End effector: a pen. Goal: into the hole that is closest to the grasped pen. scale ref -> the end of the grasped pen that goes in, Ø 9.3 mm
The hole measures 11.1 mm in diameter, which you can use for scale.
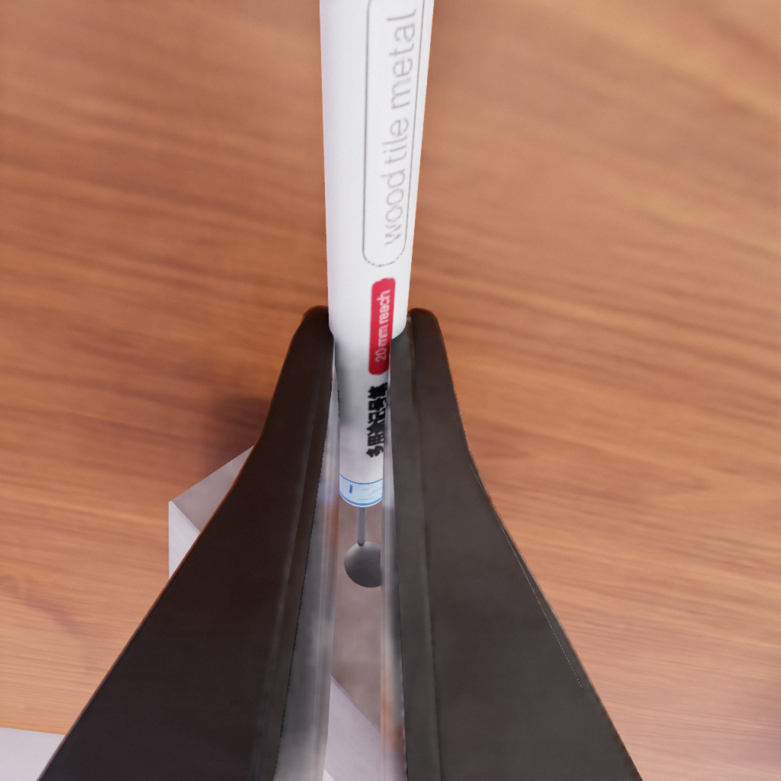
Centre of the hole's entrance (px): [368, 564]
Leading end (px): [361, 544]
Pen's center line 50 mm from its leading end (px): [365, 398]
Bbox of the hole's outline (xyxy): [344, 541, 393, 587]
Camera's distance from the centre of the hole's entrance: 18.7 cm
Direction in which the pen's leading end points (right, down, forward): [-0.04, 0.61, 0.79]
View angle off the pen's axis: 26.8°
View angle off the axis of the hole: 28.1°
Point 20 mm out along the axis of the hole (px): [386, 520]
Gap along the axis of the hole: 14 mm
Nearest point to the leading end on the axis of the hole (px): [381, 534]
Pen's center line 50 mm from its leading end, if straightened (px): [416, 398]
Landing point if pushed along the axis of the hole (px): [349, 574]

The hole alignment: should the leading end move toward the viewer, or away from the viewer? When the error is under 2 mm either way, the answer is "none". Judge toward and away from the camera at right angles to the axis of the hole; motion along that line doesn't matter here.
Away

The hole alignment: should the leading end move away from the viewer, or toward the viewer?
Away

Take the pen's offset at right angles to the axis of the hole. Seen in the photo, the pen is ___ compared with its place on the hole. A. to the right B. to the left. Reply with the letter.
B

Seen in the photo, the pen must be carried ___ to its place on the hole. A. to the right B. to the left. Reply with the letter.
A

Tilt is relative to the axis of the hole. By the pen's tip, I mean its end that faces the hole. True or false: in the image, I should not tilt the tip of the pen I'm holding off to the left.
False

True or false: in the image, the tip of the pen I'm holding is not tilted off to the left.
True

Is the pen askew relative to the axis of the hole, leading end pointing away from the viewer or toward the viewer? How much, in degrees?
Away, 3.8°

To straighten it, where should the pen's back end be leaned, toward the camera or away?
It should be leaned away from the camera.
